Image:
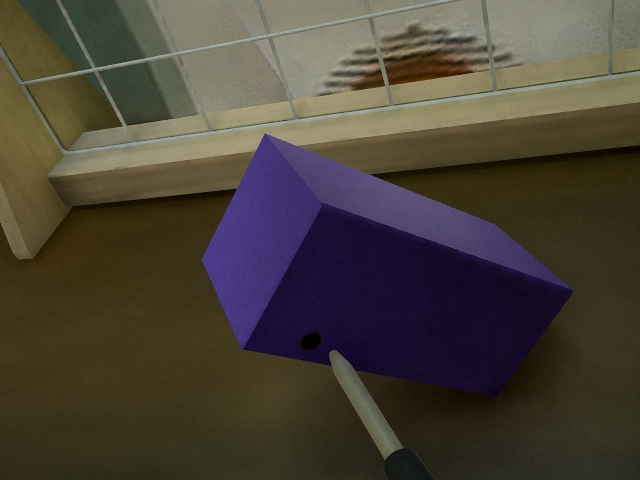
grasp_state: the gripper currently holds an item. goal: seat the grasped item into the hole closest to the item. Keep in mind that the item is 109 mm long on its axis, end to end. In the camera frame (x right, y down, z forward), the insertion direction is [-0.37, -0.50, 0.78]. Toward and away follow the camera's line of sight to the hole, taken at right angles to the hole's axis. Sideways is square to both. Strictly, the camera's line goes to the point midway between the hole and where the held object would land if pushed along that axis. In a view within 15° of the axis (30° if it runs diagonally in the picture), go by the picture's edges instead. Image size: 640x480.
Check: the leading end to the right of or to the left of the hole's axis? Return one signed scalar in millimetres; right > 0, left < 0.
3.3
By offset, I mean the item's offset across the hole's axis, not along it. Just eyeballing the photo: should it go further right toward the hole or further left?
It should go further left.
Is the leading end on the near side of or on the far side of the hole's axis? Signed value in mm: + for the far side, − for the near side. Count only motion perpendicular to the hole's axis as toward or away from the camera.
1.9
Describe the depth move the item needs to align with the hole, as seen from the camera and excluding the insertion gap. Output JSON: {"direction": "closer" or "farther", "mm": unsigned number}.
{"direction": "closer", "mm": 1.9}
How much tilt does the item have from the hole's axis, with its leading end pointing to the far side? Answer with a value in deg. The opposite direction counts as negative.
-2
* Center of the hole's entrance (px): (311, 341)
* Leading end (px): (333, 353)
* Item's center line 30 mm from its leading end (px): (387, 443)
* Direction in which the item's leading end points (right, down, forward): [-0.38, -0.53, 0.76]
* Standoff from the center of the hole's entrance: 5.8 mm
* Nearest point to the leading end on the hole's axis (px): (319, 355)
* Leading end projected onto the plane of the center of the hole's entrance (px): (324, 339)
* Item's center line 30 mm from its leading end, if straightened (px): (386, 441)
